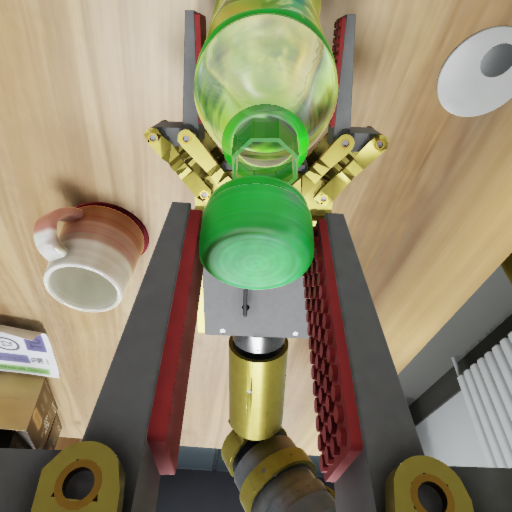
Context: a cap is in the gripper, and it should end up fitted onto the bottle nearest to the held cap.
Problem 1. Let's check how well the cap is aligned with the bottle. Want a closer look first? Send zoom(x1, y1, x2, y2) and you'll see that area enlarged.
zoom(100, 30, 360, 290)
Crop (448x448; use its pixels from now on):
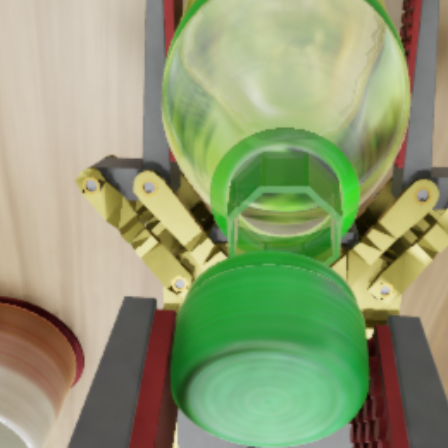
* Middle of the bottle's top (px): (284, 237)
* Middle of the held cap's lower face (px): (270, 315)
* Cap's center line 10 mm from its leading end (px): (269, 363)
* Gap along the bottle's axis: 33 mm
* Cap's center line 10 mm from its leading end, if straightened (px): (269, 358)
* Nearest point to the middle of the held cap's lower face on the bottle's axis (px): (283, 348)
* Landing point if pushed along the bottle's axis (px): (274, 206)
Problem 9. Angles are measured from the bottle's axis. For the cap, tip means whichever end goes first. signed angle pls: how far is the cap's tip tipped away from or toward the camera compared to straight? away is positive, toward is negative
-6°
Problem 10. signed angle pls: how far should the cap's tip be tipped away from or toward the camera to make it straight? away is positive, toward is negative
+6°
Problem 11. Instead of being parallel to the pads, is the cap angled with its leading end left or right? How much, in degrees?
0 deg
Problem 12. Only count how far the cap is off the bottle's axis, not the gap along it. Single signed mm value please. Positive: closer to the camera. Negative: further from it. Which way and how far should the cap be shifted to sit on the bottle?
-7
